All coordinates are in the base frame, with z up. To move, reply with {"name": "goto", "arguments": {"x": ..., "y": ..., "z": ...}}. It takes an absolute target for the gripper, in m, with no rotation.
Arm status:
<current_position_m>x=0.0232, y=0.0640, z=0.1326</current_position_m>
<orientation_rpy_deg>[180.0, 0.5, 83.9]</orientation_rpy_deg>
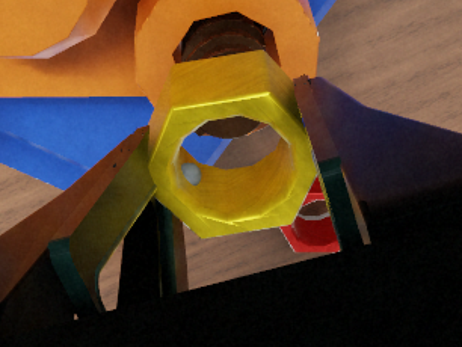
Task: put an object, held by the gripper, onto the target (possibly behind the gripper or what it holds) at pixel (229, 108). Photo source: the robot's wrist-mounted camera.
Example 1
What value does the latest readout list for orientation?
[180.0, 0.5, 83.9]

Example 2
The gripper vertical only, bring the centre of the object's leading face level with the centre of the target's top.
{"name": "goto", "arguments": {"x": 0.0232, "y": 0.0640, "z": 0.1197}}
